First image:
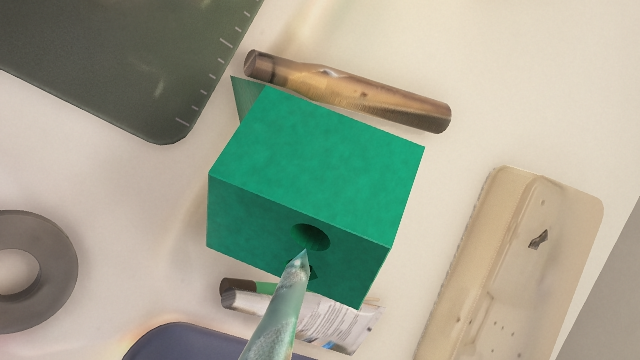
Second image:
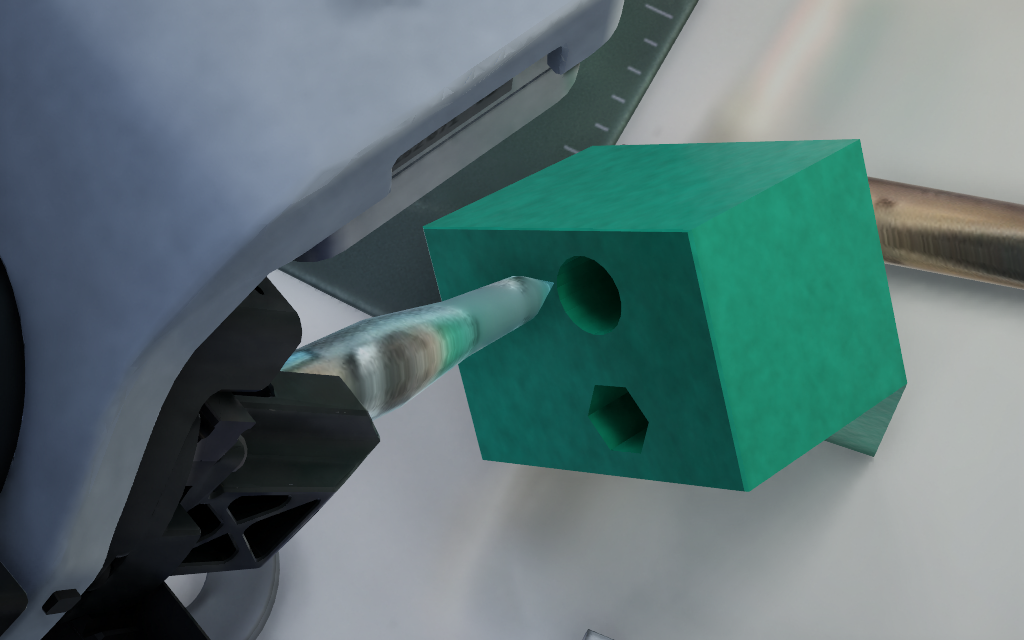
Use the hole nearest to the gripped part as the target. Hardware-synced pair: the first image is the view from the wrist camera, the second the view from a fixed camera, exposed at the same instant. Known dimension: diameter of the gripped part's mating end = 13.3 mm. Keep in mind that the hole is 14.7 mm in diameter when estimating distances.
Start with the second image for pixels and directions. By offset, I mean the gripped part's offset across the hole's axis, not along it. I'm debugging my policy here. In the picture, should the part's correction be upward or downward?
Downward

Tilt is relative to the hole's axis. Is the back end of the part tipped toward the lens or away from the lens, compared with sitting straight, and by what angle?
Toward the lens, 5°

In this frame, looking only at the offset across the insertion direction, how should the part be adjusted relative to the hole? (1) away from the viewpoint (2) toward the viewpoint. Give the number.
1

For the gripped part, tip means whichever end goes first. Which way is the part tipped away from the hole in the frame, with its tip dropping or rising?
dropping
